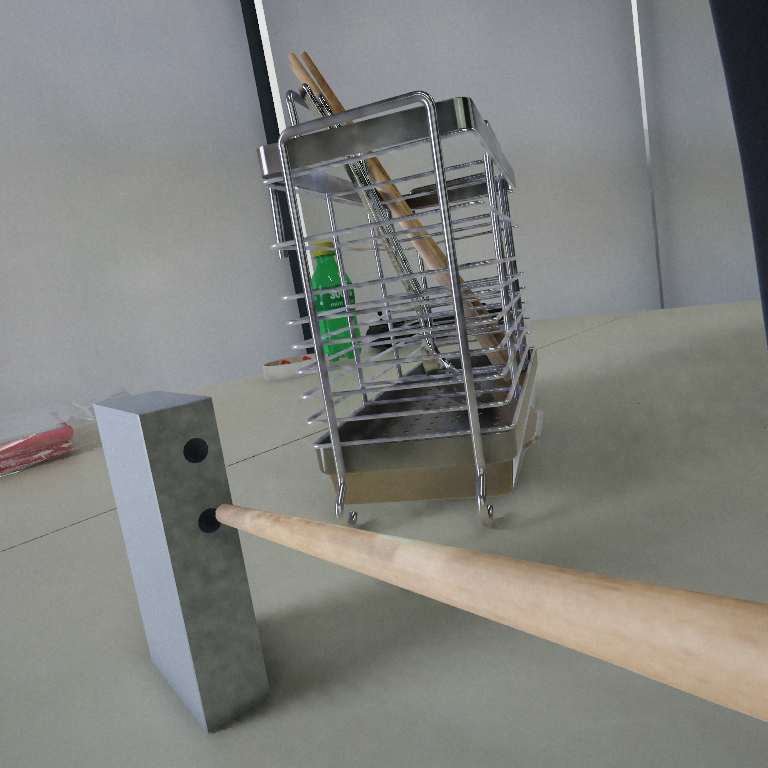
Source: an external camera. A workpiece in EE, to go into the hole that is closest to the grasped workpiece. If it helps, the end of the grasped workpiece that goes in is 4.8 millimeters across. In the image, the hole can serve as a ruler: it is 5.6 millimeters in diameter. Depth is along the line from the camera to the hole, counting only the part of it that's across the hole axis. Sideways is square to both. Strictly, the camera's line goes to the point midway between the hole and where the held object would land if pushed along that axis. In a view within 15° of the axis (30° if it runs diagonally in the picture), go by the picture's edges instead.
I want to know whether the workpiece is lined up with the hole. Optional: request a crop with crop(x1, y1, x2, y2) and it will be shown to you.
crop(160, 450, 290, 580)
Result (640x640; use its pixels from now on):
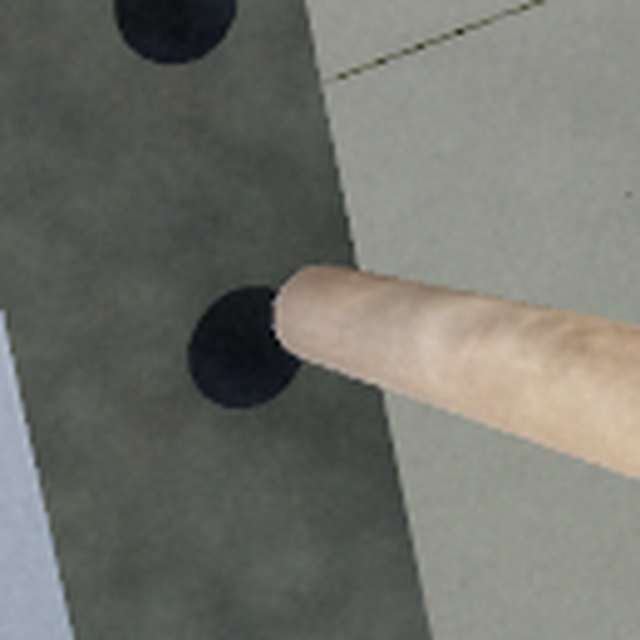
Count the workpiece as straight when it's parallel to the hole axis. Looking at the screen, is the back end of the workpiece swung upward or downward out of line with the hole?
upward
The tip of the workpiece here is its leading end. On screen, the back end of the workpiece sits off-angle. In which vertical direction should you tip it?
Down
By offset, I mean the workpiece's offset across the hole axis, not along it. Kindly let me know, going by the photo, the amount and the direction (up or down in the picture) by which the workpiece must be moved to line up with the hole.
Down, 2.7 mm
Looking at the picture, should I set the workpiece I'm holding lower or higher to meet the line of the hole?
lower
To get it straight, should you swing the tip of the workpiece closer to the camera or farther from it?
closer
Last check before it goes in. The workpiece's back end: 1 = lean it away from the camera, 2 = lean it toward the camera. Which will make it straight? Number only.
1
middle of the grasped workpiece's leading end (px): [315, 311]
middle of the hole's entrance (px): [247, 347]
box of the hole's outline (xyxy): [188, 286, 306, 409]
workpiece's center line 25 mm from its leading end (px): [563, 378]
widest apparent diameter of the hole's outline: 130 px
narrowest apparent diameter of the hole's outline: 110 px
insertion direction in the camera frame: [-0.61, -0.03, 0.79]
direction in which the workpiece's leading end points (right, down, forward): [-0.59, 0.08, 0.80]
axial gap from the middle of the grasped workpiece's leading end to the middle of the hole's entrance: 5.3 mm
